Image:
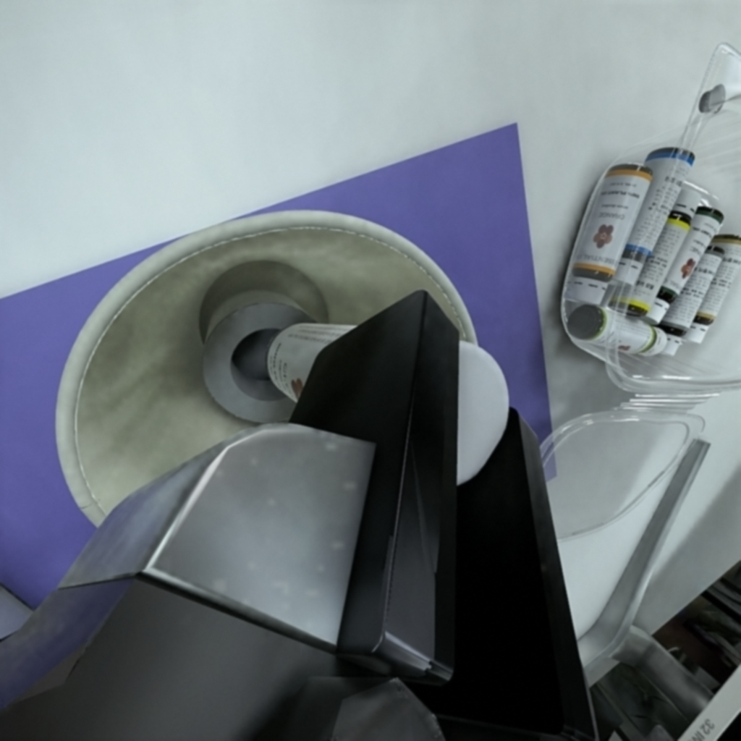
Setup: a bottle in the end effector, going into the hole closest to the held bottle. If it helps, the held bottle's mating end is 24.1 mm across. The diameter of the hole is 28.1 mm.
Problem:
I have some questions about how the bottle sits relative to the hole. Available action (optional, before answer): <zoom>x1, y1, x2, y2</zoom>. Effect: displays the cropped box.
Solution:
<zoom>180, 260, 380, 460</zoom>
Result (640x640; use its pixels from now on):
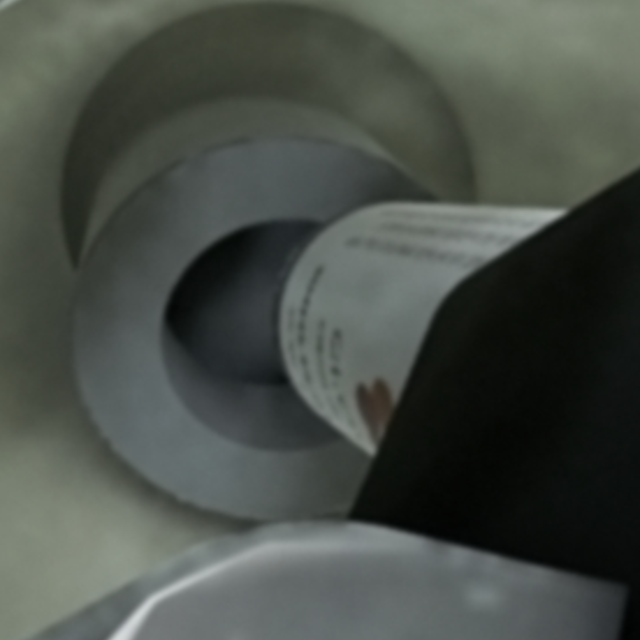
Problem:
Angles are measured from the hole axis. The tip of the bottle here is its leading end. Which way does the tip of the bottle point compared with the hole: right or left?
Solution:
Left
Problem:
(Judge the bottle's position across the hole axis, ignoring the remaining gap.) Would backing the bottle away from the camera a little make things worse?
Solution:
No
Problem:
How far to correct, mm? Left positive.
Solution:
10.0 mm
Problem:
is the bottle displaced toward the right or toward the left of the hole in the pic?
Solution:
toward the right
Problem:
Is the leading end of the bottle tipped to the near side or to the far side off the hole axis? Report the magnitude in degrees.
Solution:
8° to the far side
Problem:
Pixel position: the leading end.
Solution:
(385, 317)
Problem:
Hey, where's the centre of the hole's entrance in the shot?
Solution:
(291, 338)
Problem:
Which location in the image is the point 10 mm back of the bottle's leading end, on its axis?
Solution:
(414, 327)
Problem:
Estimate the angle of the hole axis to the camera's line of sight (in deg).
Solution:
19
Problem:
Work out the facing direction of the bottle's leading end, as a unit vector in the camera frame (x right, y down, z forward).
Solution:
[-0.46, -0.12, 0.88]
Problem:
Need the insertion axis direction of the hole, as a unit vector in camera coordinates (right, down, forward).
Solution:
[-0.35, -0.32, 0.88]
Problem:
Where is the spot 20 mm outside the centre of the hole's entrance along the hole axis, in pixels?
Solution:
(313, 400)
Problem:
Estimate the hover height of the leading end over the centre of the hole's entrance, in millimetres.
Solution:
14.6
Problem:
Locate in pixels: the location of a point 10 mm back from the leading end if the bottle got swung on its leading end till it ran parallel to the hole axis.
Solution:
(403, 347)
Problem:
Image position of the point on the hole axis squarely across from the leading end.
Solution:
(306, 382)
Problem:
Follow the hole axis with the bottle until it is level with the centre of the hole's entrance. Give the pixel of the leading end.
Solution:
(362, 280)
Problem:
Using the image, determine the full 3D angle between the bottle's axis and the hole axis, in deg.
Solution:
13
